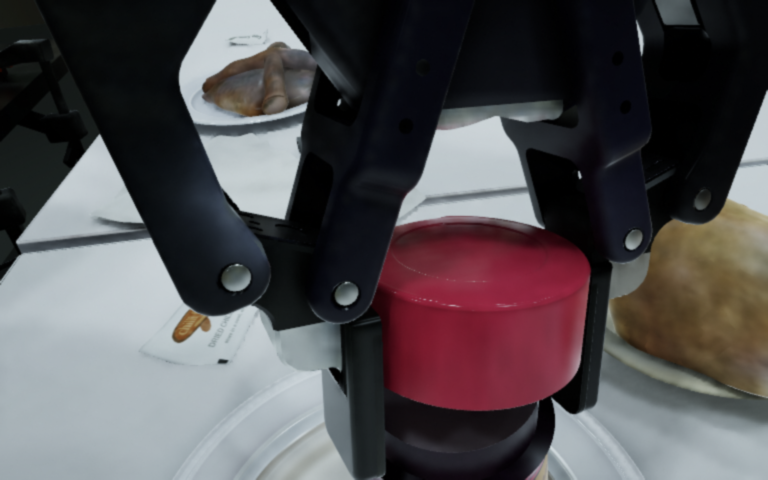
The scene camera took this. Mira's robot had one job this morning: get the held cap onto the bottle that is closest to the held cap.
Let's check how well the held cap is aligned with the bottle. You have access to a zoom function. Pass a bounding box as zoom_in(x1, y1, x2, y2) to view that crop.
zoom_in(270, 120, 630, 480)
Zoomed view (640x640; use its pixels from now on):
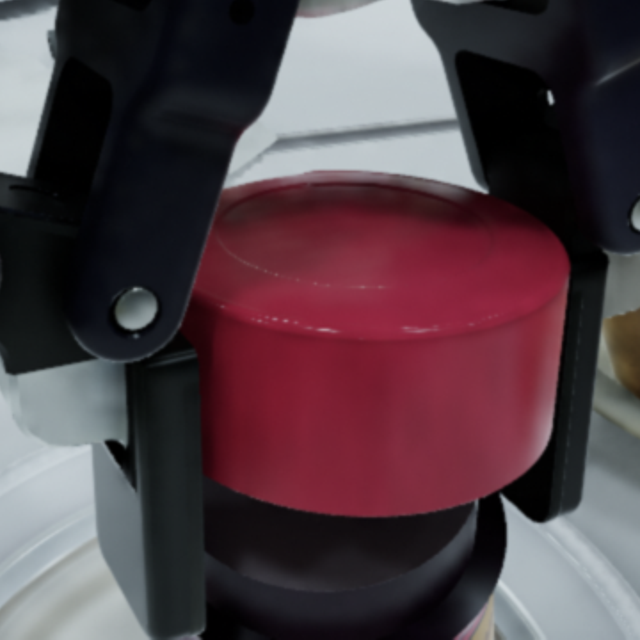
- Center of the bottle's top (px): (318, 454)
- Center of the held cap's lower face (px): (344, 393)
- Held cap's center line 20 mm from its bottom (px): (351, 246)
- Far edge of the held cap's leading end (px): (338, 306)
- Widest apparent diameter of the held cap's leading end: 405 px
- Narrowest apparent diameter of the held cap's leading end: 211 px
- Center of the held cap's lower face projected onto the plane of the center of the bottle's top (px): (345, 462)
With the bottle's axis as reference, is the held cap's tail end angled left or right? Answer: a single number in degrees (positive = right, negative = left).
3.1
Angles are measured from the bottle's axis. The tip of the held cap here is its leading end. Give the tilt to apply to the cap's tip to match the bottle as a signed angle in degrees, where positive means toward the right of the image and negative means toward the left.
+3.1°
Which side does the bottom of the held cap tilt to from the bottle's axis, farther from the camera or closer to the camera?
Closer
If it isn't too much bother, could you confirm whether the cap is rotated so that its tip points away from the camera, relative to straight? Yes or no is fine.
No
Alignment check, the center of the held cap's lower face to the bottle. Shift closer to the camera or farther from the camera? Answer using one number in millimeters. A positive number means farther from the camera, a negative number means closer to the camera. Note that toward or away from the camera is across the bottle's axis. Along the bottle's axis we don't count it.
1.3
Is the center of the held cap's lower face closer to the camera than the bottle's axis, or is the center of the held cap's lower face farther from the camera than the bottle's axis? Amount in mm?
Closer, 1.3 mm
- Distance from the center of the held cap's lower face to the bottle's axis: 3.8 mm
